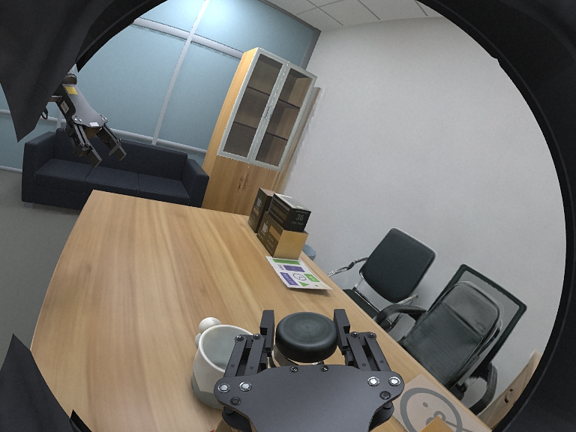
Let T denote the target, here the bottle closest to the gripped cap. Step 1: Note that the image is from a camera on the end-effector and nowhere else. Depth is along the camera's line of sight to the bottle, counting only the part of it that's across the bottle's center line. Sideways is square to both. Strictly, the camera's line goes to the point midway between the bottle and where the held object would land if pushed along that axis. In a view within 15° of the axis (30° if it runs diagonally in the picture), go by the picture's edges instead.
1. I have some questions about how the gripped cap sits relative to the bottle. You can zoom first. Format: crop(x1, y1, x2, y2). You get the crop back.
crop(270, 300, 370, 400)
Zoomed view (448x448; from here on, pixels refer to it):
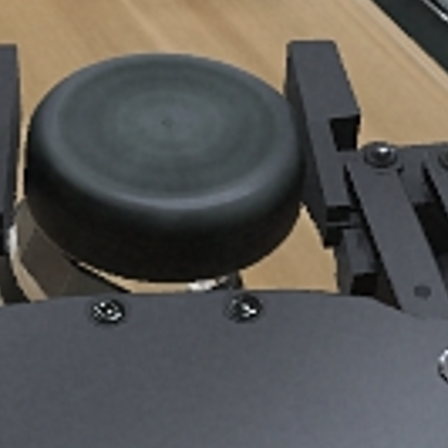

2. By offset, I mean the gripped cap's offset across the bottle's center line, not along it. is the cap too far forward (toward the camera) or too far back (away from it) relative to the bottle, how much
too far forward, 2 mm

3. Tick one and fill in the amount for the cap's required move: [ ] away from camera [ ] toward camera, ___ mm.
Away from camera, 2 mm

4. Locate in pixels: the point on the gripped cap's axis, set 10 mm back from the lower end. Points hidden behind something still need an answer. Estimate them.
(167, 138)

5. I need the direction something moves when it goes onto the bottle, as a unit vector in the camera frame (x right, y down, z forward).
[-0.34, 0.90, 0.26]

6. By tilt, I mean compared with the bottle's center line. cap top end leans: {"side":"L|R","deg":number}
{"side":"L","deg":18}

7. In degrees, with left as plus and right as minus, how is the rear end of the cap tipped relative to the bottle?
+18°

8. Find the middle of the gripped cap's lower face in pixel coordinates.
(163, 188)

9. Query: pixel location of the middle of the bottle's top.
(142, 218)

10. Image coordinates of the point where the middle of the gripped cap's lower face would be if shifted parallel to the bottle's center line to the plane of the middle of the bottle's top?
(141, 226)

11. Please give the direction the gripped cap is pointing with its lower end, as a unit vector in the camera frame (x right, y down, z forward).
[-0.03, 0.97, 0.25]

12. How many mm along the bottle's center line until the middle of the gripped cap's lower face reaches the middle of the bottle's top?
9 mm

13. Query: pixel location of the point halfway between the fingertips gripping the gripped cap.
(153, 92)

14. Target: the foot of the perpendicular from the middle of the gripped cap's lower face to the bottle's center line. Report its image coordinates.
(164, 180)

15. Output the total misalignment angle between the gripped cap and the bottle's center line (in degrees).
18°
